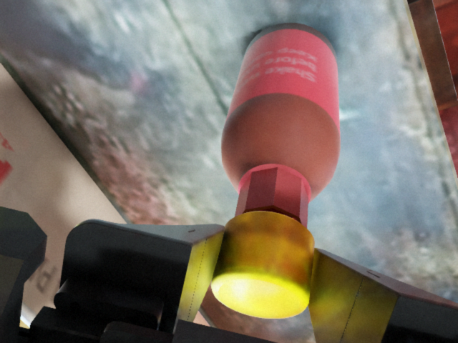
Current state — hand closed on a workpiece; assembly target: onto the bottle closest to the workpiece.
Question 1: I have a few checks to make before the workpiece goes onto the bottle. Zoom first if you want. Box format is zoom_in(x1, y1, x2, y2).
zoom_in(180, 150, 370, 340)
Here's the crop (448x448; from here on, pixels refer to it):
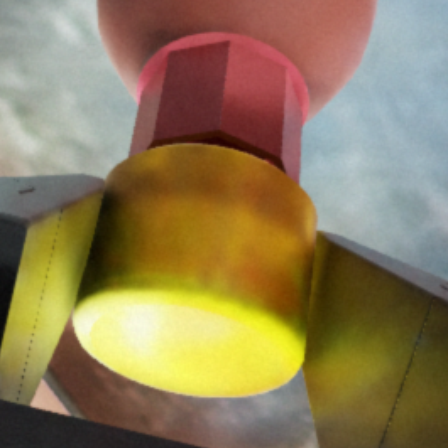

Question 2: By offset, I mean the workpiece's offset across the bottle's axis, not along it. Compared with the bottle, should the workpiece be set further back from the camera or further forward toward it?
Further back

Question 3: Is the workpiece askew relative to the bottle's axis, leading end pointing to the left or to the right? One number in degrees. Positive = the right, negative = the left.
2

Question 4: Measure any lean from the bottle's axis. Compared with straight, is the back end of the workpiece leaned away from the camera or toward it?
Away from the camera

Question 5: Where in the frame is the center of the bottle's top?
[210, 194]

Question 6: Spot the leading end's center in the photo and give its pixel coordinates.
[210, 199]

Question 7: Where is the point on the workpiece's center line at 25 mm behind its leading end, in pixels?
[186, 342]

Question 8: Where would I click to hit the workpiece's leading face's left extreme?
[107, 182]

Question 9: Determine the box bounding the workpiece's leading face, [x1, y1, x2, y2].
[108, 137, 315, 253]

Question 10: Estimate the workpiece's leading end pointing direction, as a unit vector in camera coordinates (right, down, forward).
[0.19, -0.76, 0.62]

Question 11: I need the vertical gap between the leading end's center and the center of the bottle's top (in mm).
5.3 mm

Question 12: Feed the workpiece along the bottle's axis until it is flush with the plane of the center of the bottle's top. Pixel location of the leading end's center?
[213, 176]
